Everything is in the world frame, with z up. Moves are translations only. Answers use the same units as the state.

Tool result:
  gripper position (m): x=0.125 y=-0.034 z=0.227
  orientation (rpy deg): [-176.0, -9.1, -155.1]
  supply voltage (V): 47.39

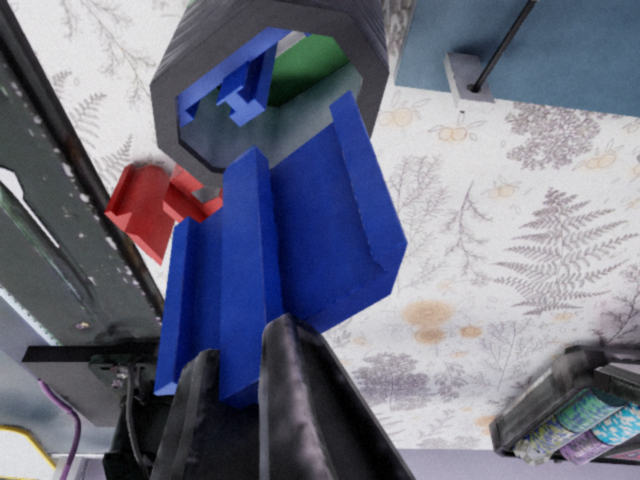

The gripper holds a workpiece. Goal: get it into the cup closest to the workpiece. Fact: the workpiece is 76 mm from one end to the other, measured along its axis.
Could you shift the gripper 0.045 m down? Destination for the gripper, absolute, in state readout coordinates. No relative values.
x=0.125 y=-0.034 z=0.182
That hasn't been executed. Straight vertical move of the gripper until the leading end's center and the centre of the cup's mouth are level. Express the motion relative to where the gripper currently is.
x=0.000 y=0.000 z=-0.046
